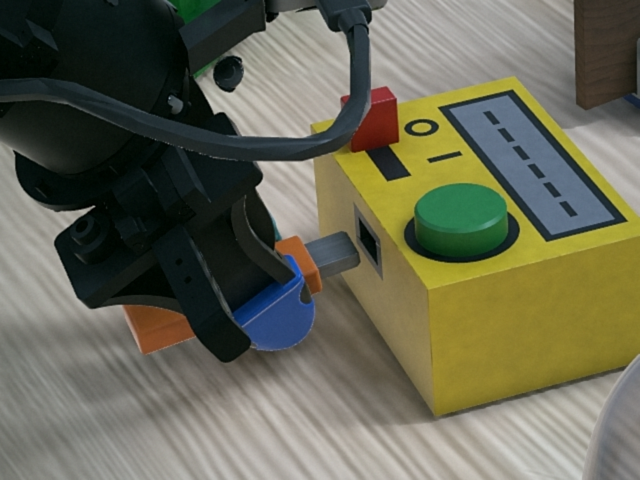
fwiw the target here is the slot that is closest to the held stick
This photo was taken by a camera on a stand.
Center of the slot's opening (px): (368, 241)
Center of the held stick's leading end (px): (354, 247)
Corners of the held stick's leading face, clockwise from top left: (345, 228), (359, 252), (362, 265), (348, 242)
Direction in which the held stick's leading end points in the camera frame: [0.93, -0.33, 0.16]
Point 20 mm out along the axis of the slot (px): (305, 256)
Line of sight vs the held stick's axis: 80°
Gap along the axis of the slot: 3.6 mm
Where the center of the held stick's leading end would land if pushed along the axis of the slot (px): (365, 244)
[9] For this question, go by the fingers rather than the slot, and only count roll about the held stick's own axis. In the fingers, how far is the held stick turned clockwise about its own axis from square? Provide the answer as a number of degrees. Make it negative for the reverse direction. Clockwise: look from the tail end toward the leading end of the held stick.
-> -2
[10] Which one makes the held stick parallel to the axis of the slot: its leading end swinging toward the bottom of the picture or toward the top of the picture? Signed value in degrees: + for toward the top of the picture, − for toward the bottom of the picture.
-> -6
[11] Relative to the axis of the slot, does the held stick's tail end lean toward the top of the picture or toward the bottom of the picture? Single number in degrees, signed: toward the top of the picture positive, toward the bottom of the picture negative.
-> -6
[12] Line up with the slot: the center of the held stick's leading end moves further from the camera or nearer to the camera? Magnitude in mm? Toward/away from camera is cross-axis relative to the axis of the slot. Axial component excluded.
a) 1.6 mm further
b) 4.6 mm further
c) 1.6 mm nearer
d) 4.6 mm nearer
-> d
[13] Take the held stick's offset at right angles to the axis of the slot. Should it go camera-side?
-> Yes.
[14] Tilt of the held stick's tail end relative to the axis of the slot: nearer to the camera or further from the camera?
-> Further
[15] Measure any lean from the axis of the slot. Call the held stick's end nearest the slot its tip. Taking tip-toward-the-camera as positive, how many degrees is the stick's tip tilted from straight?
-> 5 degrees
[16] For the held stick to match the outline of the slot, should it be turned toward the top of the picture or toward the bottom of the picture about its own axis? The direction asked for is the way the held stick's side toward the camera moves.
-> Up
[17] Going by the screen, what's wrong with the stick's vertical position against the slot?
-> It's low
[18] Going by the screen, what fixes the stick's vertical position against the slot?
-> Bring it higher
